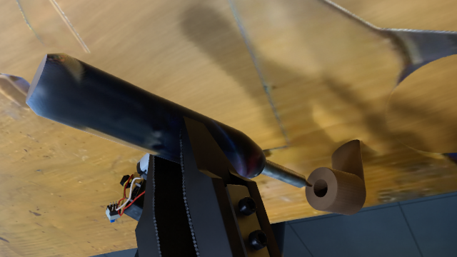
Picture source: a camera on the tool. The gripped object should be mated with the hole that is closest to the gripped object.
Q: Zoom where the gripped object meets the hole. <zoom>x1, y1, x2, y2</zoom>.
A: <zoom>240, 130, 340, 230</zoom>
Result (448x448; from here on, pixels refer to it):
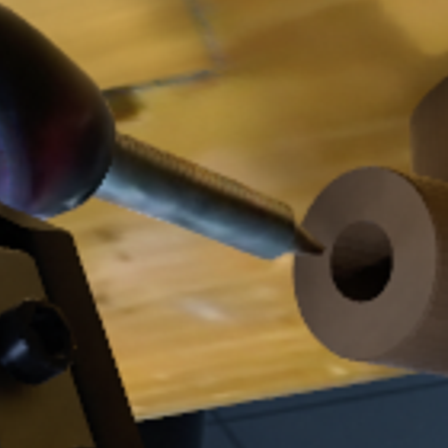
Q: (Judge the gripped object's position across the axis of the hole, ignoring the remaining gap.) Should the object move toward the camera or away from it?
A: toward
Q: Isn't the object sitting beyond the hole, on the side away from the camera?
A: Yes
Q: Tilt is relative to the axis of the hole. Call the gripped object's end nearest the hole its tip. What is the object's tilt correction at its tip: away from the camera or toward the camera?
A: The tip needs 5° toward the camera.
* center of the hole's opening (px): (361, 261)
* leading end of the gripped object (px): (322, 250)
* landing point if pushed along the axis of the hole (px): (336, 253)
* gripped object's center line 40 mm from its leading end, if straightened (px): (35, 189)
